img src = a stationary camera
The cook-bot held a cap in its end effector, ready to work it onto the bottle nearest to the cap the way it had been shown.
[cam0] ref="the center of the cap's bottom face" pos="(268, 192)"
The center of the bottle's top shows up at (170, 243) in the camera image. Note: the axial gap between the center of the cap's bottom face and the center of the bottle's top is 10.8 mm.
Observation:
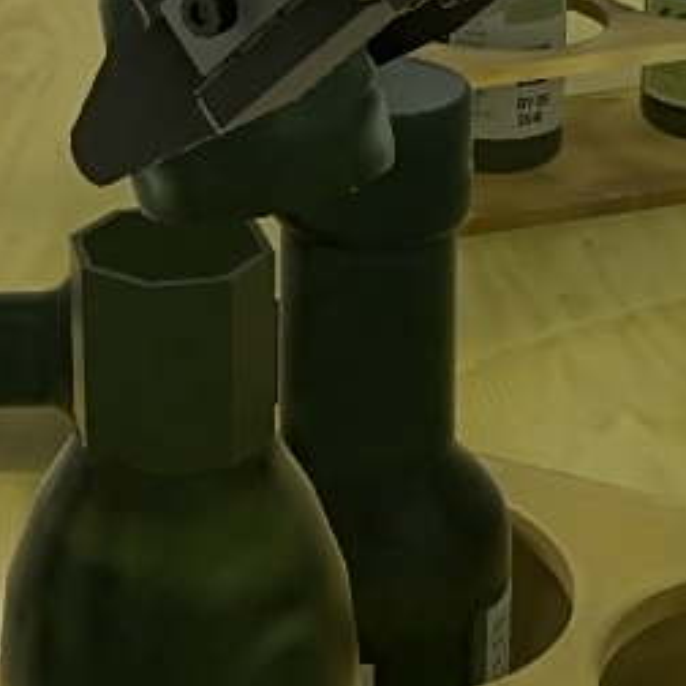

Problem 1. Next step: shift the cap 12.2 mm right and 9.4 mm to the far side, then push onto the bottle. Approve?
Not yet. That move goes the wrong way. Swing the cap's upper end 12 degrees right and 10 degrees to the near side, pivoting on its lower end. Shift the cap 12.2 mm left and 9.4 mm to the far side. Then push it straight on.
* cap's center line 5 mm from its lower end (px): (260, 151)
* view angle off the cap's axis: 78 degrees
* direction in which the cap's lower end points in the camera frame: [0.22, 0.97, 0.06]
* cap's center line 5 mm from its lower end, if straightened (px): (268, 153)
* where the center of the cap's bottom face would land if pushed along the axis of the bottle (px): (269, 274)
